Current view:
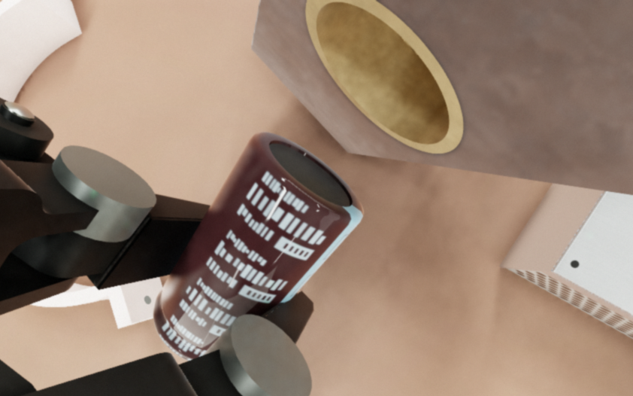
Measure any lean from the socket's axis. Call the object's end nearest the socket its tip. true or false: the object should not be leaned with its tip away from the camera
false
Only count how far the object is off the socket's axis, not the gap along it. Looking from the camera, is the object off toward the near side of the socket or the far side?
Far side
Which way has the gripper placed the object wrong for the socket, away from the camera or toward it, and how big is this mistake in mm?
Away from the camera, 1.1 mm.
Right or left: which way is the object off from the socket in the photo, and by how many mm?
Right, 2.4 mm
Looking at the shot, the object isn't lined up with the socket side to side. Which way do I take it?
Left
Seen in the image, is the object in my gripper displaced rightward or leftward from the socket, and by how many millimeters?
Rightward, 2.4 mm
